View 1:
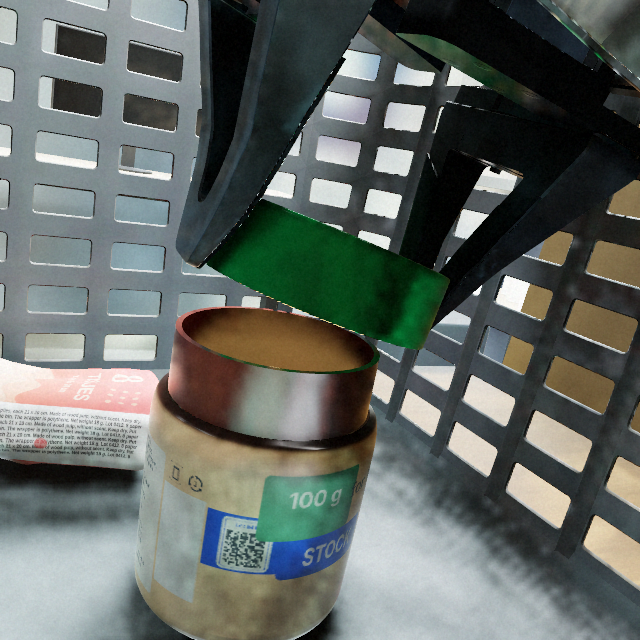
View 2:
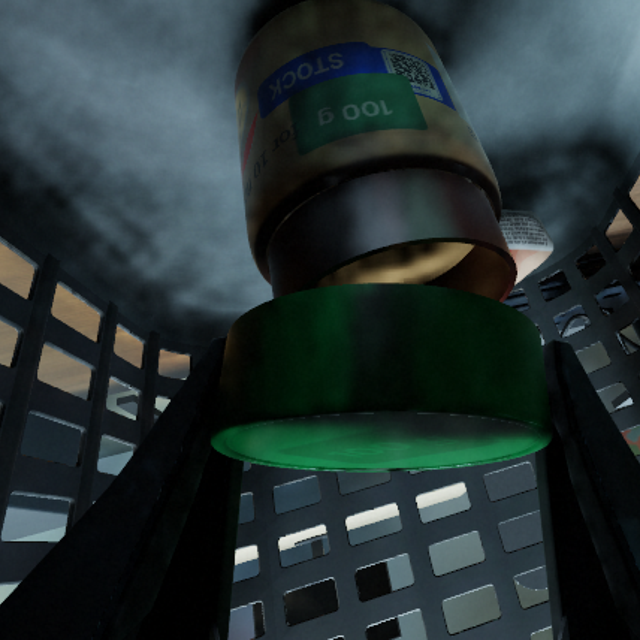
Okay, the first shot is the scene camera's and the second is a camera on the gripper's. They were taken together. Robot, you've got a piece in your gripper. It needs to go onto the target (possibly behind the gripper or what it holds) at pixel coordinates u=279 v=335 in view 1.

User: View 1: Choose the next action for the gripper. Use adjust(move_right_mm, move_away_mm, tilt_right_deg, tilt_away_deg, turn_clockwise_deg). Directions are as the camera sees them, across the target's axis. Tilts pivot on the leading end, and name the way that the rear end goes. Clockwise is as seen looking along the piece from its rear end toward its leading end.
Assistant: adjust(-7.4, 0.8, -12, -7, 0)
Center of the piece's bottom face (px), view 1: (312, 301)
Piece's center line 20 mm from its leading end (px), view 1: (339, 235)
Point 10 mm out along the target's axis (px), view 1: (285, 302)
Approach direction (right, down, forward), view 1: [-0.18, 0.95, 0.25]
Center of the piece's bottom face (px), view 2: (388, 354)
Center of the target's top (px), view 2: (402, 310)
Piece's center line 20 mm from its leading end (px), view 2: (387, 447)
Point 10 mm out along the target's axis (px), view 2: (413, 347)
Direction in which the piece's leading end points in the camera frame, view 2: [-0.03, -0.87, 0.48]
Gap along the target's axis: 12 mm
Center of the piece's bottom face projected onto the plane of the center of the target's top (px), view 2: (377, 308)
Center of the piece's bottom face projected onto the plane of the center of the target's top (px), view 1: (304, 340)
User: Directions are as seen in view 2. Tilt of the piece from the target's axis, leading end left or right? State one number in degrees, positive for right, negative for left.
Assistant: 14
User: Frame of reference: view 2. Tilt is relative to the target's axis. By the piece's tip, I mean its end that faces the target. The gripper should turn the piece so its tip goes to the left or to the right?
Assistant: So the tip goes to the left.
